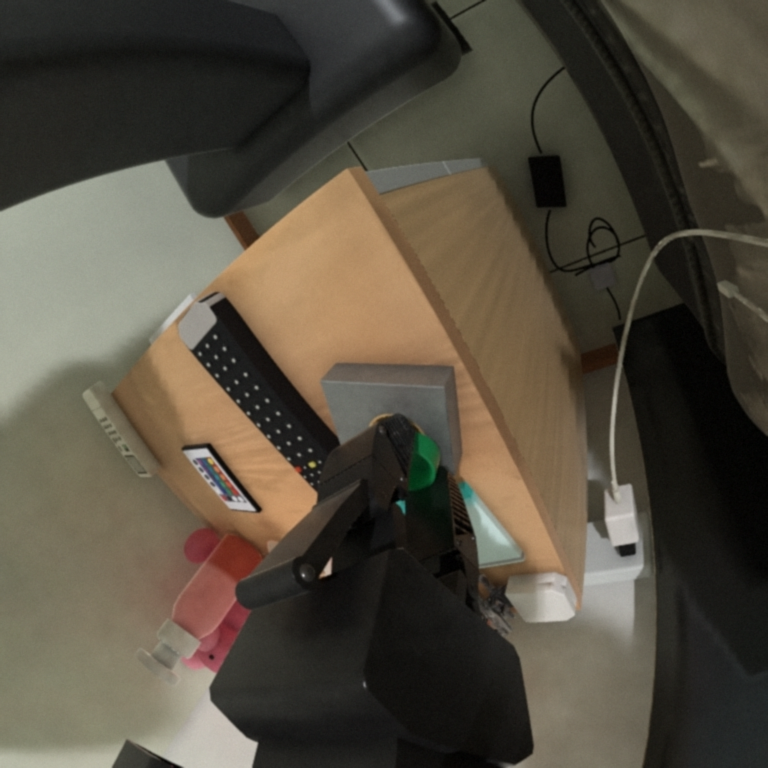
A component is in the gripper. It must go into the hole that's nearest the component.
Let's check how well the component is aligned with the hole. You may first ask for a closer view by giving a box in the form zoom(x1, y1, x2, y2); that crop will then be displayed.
zoom(320, 330, 500, 510)
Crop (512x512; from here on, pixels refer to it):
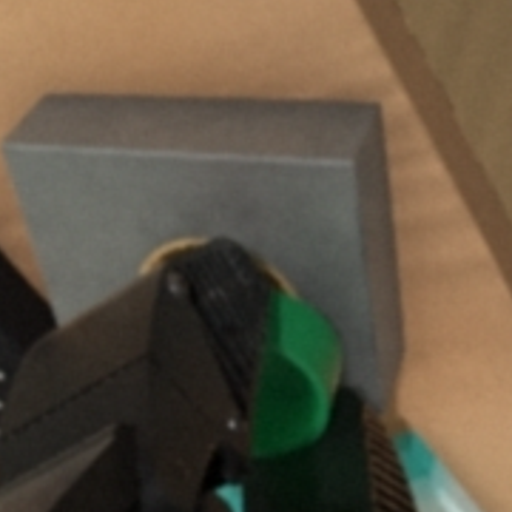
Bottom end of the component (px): (264, 345)
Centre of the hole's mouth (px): (220, 311)
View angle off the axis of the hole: 47 deg
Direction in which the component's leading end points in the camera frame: [0.28, -0.50, 0.82]
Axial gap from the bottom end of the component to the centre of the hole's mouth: 4.7 mm
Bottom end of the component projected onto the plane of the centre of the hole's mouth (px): (272, 329)

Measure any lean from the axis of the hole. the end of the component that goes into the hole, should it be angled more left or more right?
right

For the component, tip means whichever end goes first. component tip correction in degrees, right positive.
4

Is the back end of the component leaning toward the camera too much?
Yes

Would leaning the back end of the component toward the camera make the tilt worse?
Yes
